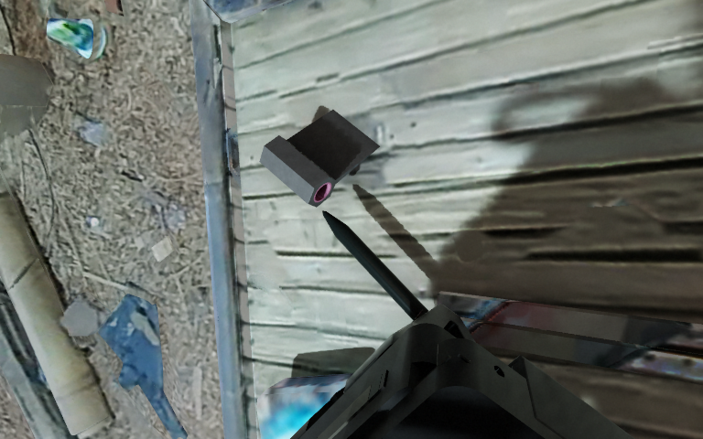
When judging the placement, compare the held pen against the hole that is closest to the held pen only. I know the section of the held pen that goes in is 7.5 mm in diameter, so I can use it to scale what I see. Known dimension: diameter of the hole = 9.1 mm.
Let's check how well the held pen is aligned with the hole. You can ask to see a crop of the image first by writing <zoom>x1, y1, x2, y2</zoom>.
<zoom>270, 160, 370, 260</zoom>
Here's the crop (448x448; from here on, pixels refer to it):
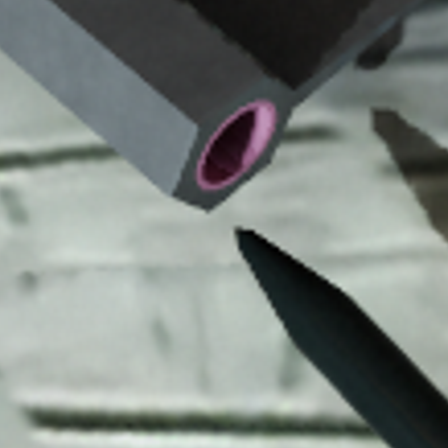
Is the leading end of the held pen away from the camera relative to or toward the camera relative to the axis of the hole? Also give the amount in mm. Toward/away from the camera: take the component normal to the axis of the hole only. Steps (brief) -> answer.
Leading end at (233, 225), hole at (236, 145)
Gap along the axis ≈ 1.2 mm
Pushed straight in, it lands at (225, 218)
Its miss has a component of 38.9 px away from the camera
Scale that way ≈ 4.36 px/mm
Offset = 38.9 / 4.36 = 8.9 mm
Answer: away, 8.9 mm
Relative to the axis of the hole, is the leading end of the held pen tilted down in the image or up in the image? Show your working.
Leading end at (233, 225)
20 mm back along its center line: (362, 363)
If it were straight, that would be at (373, 347)
The difference has a component of 19.4 px down in the image
At about 10.18 px/mm, that's 19.4 / 10.18 = 1.9 mm
Its back end leans asin(1.9 / 20) = 5° that way, so its leading end points up in the image
Answer: up
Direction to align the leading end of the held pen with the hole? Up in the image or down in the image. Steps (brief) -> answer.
Leading end at (233, 225), hole at (236, 145)
Gap along the axis ≈ 1.2 mm
Pushed straight in, it lands at (225, 218)
Its miss has a component of 62.8 px down in the image
Scale that way ≈ 10.02 px/mm
Offset = 62.8 / 10.02 = 6.3 mm
Answer: up
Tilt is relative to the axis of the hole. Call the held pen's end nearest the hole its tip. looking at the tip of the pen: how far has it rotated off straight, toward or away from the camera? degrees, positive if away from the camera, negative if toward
-3°
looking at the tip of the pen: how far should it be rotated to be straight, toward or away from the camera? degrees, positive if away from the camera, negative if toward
+3°
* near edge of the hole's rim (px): (220, 131)
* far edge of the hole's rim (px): (251, 159)
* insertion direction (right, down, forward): [-0.71, -0.60, 0.36]
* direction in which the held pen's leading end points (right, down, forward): [-0.66, -0.69, 0.31]
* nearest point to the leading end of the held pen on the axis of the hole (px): (244, 152)
